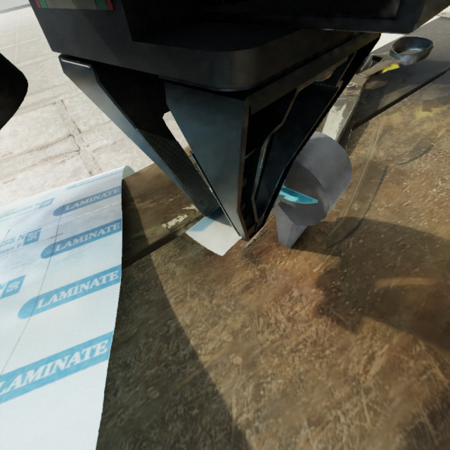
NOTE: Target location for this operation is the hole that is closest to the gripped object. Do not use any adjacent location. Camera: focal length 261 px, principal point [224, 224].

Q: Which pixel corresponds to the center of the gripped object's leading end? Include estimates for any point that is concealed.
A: [267, 189]
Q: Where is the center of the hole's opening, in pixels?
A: [287, 194]
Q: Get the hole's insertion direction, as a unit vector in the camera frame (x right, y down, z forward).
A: [0.63, -0.64, 0.44]
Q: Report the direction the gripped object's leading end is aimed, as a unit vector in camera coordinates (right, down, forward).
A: [0.65, -0.56, 0.51]
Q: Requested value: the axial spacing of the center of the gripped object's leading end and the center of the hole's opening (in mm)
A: 4.6 mm
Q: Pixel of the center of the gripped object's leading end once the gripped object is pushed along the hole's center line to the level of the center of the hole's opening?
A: [271, 184]
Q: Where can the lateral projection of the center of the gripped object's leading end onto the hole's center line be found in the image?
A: [283, 199]
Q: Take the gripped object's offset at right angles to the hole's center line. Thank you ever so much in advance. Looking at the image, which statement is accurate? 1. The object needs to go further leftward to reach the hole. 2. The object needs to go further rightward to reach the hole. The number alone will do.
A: 2
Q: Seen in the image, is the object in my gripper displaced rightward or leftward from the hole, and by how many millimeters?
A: Leftward, 9.9 mm
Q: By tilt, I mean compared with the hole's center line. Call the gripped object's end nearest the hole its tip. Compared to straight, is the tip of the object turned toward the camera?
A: No
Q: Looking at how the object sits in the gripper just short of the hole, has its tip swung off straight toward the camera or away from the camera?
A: Its tip has swung 5.3° away from the camera.
